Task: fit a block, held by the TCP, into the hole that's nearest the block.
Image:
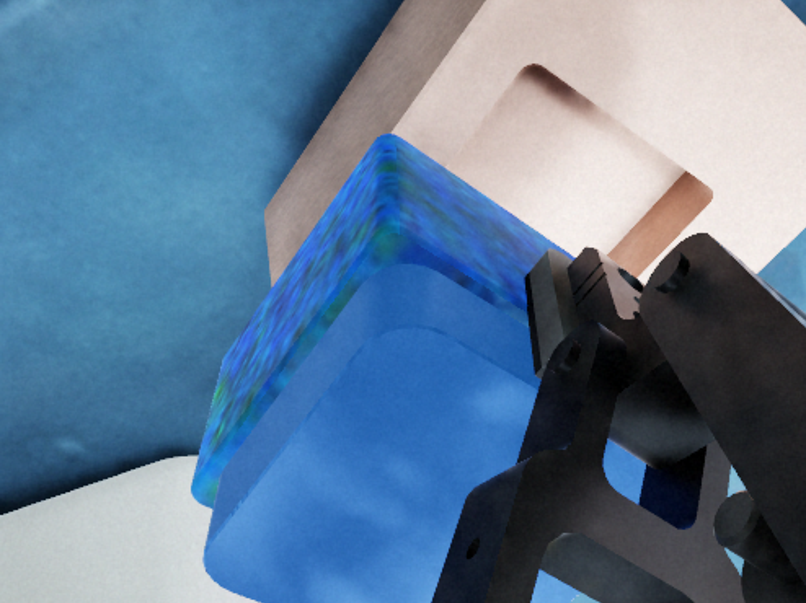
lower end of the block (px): x=427, y=330
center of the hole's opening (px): x=544, y=234
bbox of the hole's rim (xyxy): [360, 57, 719, 363]
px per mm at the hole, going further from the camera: 3.2
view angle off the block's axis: 32°
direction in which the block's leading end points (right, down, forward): [-0.14, -0.58, 0.80]
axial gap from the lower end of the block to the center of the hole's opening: 28.5 mm
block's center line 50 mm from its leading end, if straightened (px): x=479, y=514
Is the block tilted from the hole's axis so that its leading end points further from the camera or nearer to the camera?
further
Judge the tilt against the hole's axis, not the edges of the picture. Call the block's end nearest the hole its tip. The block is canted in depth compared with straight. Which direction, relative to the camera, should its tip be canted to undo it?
Toward the camera
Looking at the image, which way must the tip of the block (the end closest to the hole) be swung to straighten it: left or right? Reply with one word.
left
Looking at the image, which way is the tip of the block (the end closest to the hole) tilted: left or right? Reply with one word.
right
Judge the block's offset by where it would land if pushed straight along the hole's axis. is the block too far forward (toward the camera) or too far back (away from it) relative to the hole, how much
too far forward, 10.1 mm
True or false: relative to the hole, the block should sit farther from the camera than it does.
True
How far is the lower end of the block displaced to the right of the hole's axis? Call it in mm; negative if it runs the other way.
-33.2
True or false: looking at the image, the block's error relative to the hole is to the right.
False
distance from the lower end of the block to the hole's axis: 34.7 mm
